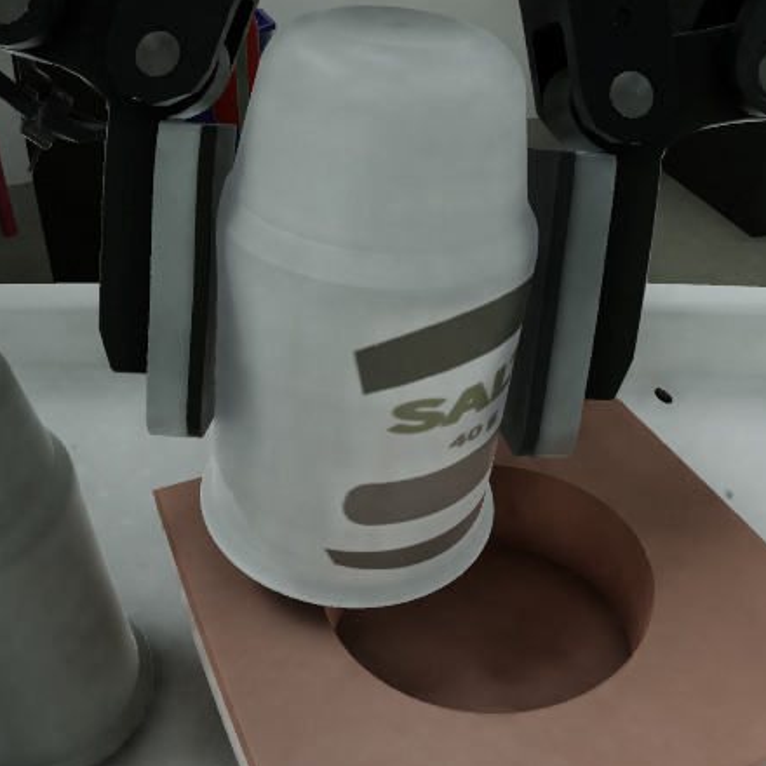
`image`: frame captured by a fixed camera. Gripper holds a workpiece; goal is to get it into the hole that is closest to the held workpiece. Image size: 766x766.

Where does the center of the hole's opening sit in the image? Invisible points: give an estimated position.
(489, 573)
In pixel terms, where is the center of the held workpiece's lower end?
(347, 501)
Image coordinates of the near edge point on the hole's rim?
(500, 713)
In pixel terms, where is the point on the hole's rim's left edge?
(321, 573)
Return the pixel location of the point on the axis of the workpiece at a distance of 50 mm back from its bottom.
(377, 203)
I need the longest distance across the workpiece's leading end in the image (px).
285 px
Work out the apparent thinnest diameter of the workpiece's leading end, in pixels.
201 px
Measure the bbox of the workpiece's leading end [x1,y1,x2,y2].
[203, 411, 488, 613]
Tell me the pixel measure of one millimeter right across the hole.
6.8
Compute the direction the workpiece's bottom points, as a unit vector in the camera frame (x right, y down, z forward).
[-0.13, 0.80, 0.58]
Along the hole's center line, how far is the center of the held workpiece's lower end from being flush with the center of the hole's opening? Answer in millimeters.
3.8 mm
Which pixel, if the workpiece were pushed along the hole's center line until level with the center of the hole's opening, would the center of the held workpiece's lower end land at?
(348, 519)
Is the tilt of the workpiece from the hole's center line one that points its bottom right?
No
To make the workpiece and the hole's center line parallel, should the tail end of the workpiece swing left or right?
Left
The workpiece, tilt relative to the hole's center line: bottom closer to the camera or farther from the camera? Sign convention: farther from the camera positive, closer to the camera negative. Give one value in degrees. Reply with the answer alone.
1
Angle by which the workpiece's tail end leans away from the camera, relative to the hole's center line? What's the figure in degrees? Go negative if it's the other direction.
-1
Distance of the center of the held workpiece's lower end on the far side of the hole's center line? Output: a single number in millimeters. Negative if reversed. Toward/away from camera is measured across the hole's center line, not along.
11.5
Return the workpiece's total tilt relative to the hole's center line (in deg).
7°
